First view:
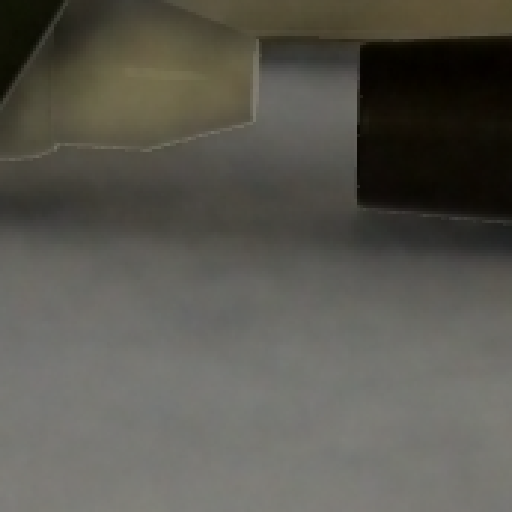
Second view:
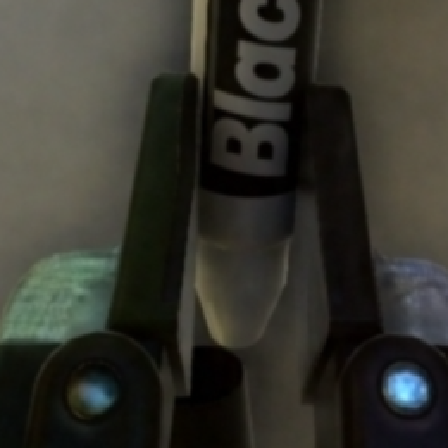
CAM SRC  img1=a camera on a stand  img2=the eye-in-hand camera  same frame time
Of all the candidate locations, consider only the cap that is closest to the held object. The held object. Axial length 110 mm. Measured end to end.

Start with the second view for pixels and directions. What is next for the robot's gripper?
Swing the held object's tail end 5 deg left, pivoting on its leading end. Shift the held object 6 mm left and 3 mm away from the camera. Then push it straight in.
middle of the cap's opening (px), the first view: (358, 126)
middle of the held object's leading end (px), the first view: (255, 80)
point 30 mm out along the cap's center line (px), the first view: (37, 118)
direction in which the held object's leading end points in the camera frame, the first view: [1.00, 0.07, -0.04]
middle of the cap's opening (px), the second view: (198, 374)
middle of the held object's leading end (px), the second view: (236, 331)
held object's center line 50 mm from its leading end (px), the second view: (256, 27)
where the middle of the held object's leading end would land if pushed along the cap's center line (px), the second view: (237, 384)
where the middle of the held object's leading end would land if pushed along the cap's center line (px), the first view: (358, 82)

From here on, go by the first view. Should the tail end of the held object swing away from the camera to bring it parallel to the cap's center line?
no

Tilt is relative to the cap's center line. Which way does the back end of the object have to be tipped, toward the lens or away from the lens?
Toward the lens
